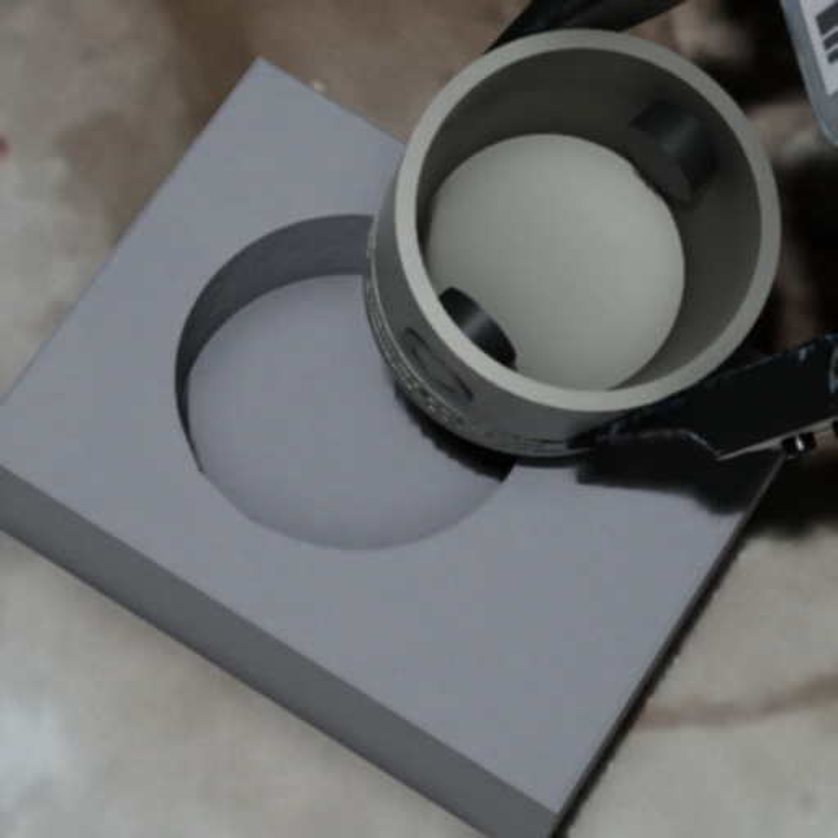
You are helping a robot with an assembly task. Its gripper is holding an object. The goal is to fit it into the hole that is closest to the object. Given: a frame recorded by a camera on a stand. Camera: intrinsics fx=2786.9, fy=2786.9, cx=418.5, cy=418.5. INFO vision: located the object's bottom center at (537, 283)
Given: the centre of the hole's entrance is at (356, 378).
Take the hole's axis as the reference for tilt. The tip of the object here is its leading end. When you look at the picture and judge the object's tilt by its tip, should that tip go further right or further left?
The tip should go further right.
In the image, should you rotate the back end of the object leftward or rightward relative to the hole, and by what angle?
Leftward, 6°
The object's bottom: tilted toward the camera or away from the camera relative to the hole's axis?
away
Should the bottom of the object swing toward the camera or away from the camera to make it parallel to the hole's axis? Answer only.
toward
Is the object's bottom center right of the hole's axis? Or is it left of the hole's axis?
right
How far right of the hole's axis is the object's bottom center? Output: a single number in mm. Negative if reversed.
+28.2
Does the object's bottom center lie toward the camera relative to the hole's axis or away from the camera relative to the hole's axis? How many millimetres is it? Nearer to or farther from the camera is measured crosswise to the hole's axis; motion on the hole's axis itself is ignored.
away, 16.2 mm
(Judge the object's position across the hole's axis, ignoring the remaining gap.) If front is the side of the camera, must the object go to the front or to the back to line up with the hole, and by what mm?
To the front, 16.2 mm.
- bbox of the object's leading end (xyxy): [362, 113, 708, 456]
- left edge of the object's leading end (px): (365, 247)
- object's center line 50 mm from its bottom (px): (589, 218)
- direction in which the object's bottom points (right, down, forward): [-0.12, 0.16, 0.98]
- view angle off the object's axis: 15°
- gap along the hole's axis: 18.3 mm
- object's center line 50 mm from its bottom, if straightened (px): (570, 153)
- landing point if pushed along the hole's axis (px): (526, 324)
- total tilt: 13°
